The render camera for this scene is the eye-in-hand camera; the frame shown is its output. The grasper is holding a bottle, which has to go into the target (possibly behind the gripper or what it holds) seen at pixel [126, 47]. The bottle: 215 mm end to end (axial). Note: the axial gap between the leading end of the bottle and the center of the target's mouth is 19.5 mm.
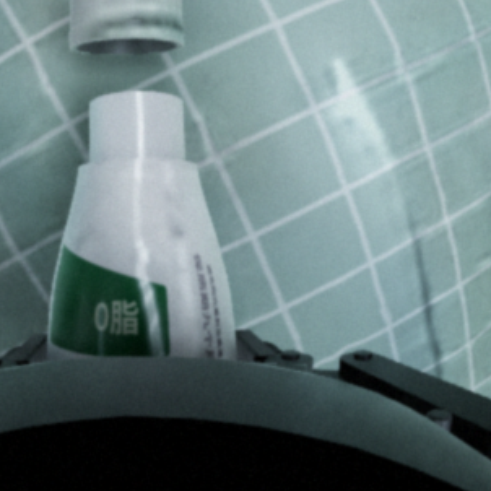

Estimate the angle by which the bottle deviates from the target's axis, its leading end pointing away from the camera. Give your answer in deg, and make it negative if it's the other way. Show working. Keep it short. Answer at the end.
If it were straight, the bottle would be seen about 89° from end-on
It's seen about 75° from end-on
Its tail end leans 89 - 75 = 14° closer to the camera, so its leading end points farther from the camera
Answer: 14
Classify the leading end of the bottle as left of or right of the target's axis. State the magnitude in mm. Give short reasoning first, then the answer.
Leading end at x=136, y=104, target at x=126, y=47
Gap along the axis ≈ 19.5 mm
Pushed straight in, it lands at x=134, y=45
Its miss has a component of 7.9 px right
Scale that way ≈ 3.08 px/mm
Offset = 7.9 / 3.08 = 2.6 mm
Answer: 2.6 mm right
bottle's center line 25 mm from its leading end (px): x=137, y=180
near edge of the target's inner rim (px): x=126, y=38
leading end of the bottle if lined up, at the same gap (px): x=128, y=104
